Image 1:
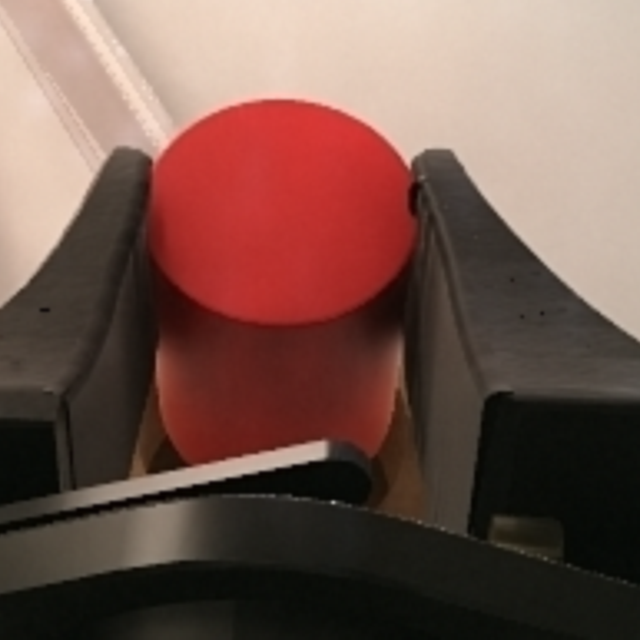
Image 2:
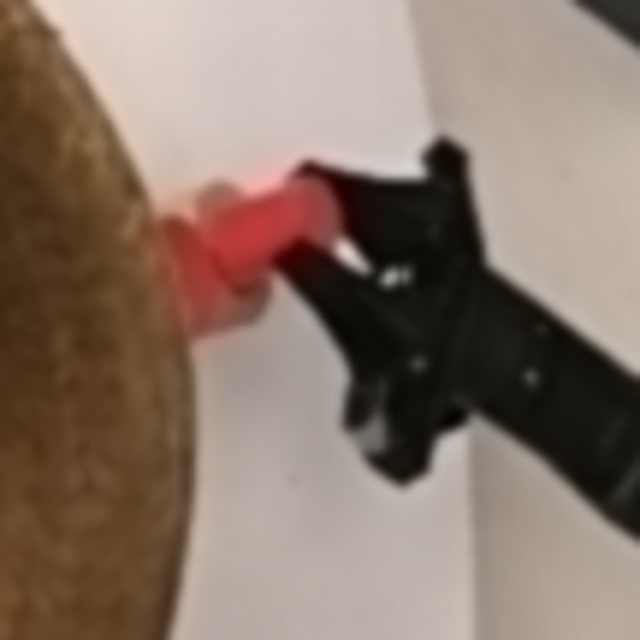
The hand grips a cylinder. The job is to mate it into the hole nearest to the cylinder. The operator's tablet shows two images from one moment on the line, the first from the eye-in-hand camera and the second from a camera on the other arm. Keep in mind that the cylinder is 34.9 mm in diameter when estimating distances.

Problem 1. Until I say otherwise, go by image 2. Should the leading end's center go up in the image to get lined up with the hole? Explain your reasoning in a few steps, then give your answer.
Leading end at (234, 244), hole at (235, 251)
Gap along the axis ≈ 2.0 mm
Pushed straight in, it lands at (231, 245)
Its miss has a component of 6.9 px up in the image
Scale that way ≈ 2.31 px/mm
Offset = 6.9 / 2.31 = 3.0 mm
Answer: no
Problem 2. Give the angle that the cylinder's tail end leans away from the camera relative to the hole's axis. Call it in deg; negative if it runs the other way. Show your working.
If it were straight, the cylinder would be seen about 58° from end-on
It's seen about 57° from end-on
Its tail end leans 58 - 57 = 1° closer to the camera, so its leading end points farther from the camera
Answer: -1
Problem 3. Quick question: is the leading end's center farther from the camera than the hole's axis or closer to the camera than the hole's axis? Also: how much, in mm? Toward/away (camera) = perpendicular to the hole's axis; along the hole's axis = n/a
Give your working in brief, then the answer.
Image 2: leading end at (234, 244), hole at (235, 251)
Image 1: leading end at (276, 394), hole at (271, 421)
Let g be the gap along the axis, d the offset away from image 2's camera, and s the offset downward in image 2
s ≈ -3.0 mm
In image 2 it looks 0.5 mm out along the axis: 0.84 g + 0.54 d = 0.5
In image 1 it looks 4.1 mm out along the axis: 0.46 g - 0.61 d - 0.65 s = 4.1
Solving: g = 1.9 mm, d = -2.1 mm
Answer: 2.1 mm closer
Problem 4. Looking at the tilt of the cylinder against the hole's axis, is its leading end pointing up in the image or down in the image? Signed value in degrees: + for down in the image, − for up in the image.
-1
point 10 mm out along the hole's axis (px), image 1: (272, 389)
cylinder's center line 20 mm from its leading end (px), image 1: (277, 325)
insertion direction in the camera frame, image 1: [0.02, 0.59, 0.80]
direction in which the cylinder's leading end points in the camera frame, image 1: [0.04, 0.60, 0.80]
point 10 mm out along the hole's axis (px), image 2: (252, 245)
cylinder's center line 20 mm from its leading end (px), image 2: (269, 233)
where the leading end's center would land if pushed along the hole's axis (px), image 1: (275, 400)
